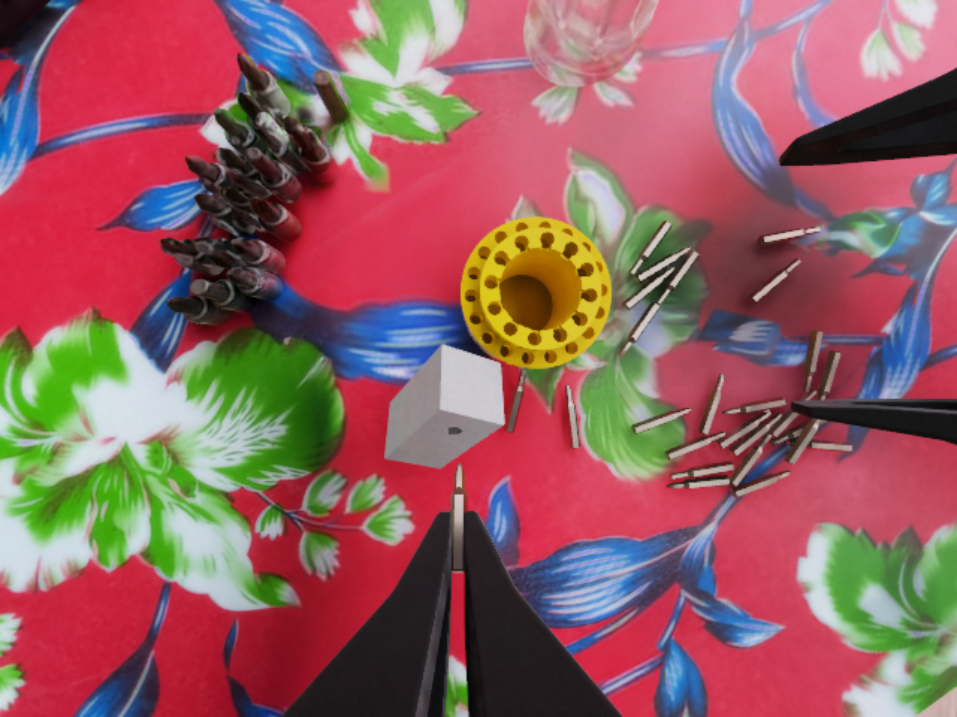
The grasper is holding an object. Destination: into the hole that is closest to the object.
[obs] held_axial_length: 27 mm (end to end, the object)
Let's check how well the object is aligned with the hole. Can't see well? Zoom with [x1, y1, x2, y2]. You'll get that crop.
[360, 400, 560, 600]
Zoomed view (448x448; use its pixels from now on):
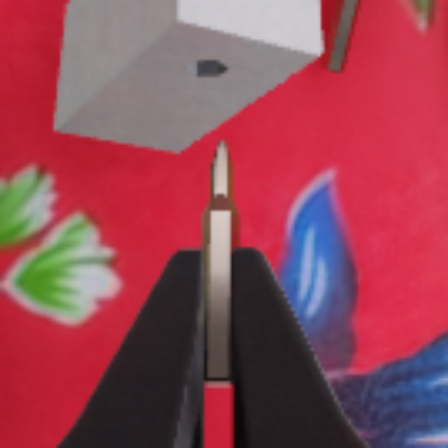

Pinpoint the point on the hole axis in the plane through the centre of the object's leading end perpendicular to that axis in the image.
(206, 153)

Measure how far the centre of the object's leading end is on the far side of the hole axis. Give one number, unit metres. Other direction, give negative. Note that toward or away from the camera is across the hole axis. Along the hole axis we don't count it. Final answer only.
-0.0040

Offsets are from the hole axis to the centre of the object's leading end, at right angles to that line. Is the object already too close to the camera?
Yes

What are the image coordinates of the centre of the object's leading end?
(222, 141)

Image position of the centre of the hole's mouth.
(207, 68)

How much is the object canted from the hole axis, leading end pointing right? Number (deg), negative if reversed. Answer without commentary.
1

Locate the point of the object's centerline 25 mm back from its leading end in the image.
(218, 364)

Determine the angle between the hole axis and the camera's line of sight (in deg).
65°

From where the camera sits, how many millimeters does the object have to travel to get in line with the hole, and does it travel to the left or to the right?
2.0 mm, to the left

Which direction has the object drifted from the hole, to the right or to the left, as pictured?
It has drifted to the right.

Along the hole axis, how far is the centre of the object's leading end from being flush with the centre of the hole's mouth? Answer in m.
0.0116 m

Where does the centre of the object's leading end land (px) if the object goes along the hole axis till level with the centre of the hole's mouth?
(222, 55)

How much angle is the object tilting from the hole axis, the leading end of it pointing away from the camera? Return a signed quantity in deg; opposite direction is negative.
-1

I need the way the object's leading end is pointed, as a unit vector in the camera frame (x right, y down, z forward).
[-0.01, -0.84, 0.55]

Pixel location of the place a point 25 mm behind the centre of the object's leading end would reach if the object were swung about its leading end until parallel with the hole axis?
(222, 363)

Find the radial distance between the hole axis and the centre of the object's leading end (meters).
0.0044 m
